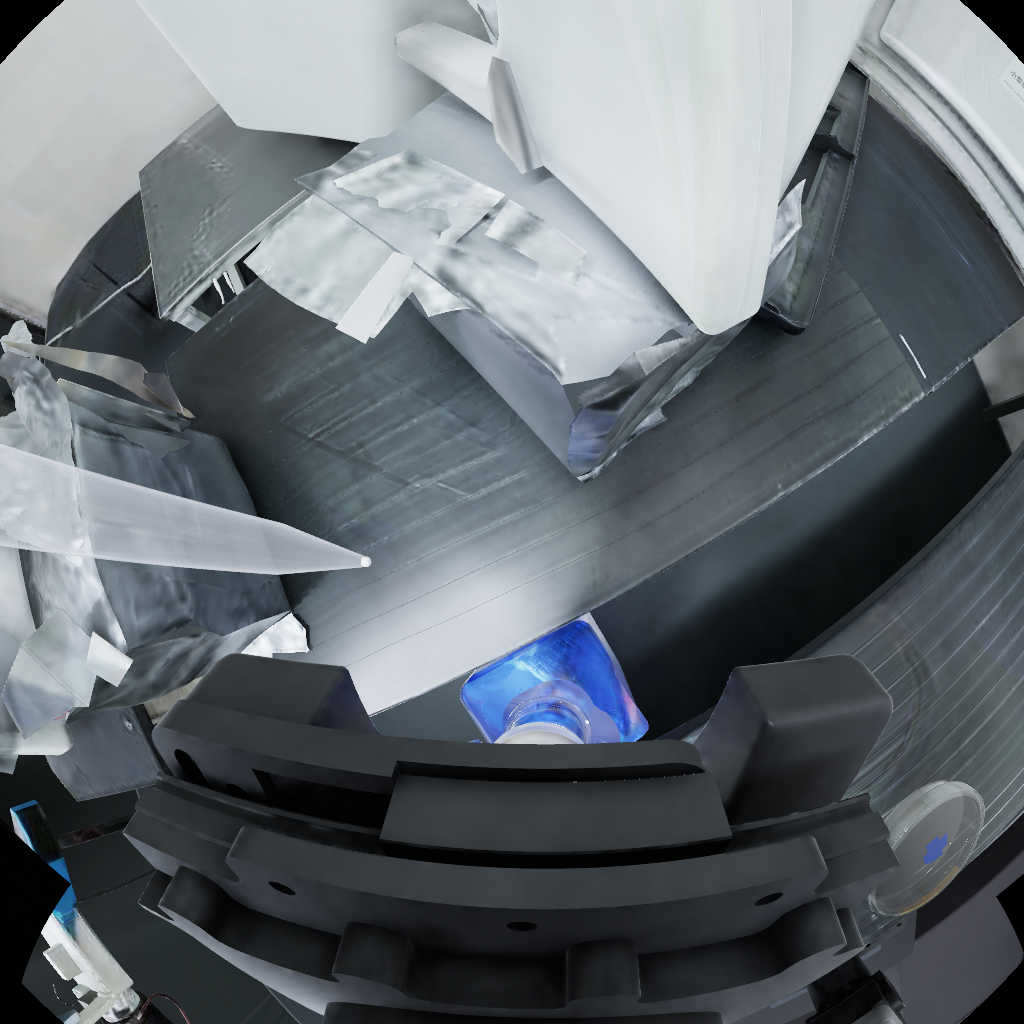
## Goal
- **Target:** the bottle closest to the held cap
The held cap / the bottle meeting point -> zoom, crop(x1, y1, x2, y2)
crop(460, 690, 620, 850)
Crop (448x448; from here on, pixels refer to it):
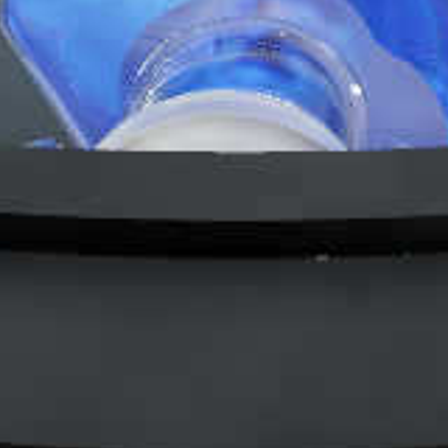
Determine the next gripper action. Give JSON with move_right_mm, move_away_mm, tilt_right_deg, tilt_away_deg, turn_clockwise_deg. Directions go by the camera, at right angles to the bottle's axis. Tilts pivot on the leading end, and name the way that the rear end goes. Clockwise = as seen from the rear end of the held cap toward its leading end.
{"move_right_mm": 0.2, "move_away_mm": -0.2, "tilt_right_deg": -2, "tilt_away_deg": 17, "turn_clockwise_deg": 0}
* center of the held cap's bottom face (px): (219, 238)
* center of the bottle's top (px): (228, 192)
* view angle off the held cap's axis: 11°
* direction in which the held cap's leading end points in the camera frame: [0.05, 0.36, 0.93]
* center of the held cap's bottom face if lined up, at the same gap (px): (221, 237)
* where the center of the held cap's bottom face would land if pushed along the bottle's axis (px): (227, 193)
